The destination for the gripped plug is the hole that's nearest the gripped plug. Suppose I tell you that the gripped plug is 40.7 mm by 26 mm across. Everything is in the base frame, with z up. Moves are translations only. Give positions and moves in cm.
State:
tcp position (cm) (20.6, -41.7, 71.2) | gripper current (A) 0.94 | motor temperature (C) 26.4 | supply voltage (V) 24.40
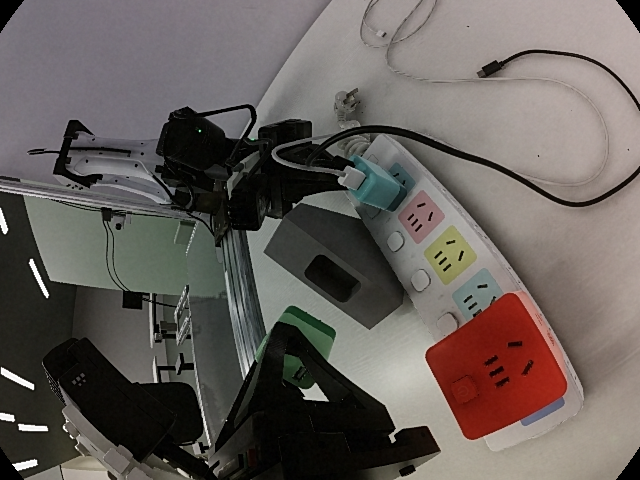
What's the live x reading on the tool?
20.6
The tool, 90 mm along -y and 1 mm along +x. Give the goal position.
(20.7, -50.7, 71.2)
